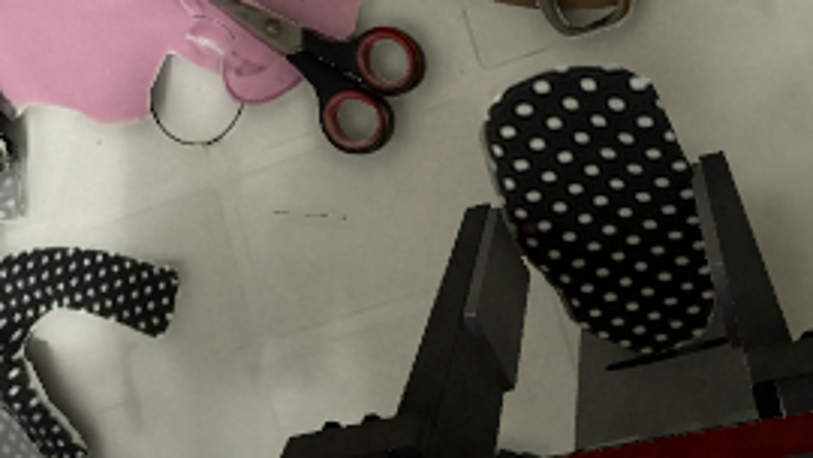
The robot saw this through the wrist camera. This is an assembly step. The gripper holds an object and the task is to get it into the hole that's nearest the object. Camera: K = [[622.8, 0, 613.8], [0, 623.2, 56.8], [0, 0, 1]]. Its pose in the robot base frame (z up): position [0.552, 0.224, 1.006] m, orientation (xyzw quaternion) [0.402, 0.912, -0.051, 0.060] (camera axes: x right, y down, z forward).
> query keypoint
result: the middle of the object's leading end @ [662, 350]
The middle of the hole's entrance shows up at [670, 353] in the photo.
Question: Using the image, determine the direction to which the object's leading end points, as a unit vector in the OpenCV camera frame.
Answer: [0.27, 0.81, 0.52]
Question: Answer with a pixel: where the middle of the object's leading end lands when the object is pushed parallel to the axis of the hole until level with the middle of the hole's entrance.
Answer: [672, 370]
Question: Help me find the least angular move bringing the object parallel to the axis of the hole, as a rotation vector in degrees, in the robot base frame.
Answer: [7, -1, 4]
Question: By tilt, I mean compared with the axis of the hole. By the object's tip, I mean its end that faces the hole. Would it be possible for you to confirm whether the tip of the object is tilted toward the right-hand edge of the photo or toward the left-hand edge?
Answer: It is tilted toward the left-hand edge.
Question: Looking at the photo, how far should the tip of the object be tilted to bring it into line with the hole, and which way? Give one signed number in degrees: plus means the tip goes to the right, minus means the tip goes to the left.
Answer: 2°
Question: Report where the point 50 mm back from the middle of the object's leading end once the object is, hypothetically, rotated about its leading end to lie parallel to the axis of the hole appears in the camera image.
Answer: [608, 237]
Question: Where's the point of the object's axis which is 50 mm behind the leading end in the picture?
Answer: [621, 249]
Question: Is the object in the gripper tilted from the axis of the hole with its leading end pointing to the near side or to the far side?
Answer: Far side
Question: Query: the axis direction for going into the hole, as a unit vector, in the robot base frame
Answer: [0.42, 0.76, -0.50]
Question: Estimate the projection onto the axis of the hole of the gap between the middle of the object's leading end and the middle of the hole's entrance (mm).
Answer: 10.2 mm
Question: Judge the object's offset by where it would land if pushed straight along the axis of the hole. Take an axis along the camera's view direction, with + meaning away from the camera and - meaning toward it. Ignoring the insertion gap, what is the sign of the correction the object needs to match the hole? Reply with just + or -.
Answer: +
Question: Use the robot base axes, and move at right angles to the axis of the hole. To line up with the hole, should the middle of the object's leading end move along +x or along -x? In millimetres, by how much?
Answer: -x, 1.5 mm
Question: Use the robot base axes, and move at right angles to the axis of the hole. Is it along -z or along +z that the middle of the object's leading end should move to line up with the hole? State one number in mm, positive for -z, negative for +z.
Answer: +5.5
